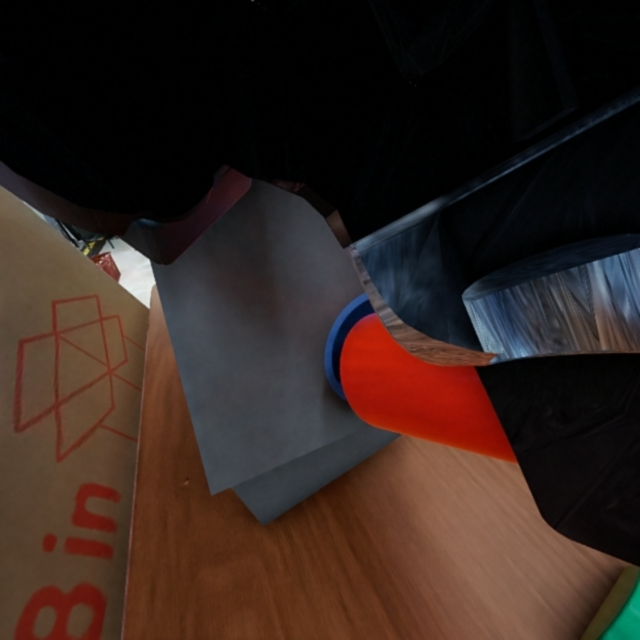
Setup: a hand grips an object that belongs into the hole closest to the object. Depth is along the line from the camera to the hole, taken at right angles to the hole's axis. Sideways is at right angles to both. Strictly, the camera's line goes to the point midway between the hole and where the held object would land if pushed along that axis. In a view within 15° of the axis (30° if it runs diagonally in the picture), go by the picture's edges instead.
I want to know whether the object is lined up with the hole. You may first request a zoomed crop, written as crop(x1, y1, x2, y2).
crop(230, 220, 480, 470)
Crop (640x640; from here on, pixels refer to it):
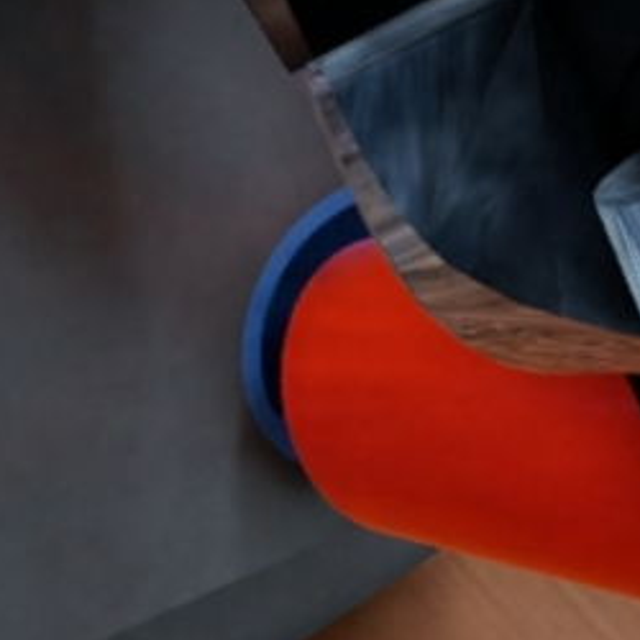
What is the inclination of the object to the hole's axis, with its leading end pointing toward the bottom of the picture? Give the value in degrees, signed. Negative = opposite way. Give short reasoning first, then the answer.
Leading end at (397,380)
20 mm back along its center line: (573,379)
If it were straight, that would be at (562,476)
The difference has a component of 90.4 px toward the top of the picture
At about 12.57 px/mm, that's 90.4 / 12.57 = 7.2 mm
Its rear end leans asin(7.2 / 20) = 21° that way, so its leading end points toward the bottom of the picture
Answer: +21
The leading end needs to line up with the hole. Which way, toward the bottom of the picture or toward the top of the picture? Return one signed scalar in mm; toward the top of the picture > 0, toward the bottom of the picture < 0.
+4.0
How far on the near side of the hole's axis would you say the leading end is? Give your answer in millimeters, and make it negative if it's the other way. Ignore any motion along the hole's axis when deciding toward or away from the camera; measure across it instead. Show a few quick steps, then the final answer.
Leading end at (397,380), hole at (380,329)
Gap along the axis ≈ 7.2 mm
Pushed straight in, it lands at (355,355)
Its miss has a component of 9.1 px to the near side
Scale that way ≈ 6.63 px/mm
Offset = 9.1 / 6.63 = 1.4 mm
Answer: +1.4
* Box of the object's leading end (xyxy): [276, 238, 496, 532]
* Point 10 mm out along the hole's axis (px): (442,360)
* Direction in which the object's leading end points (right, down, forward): [-0.50, 0.15, 0.85]
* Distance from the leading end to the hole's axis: 4.2 mm
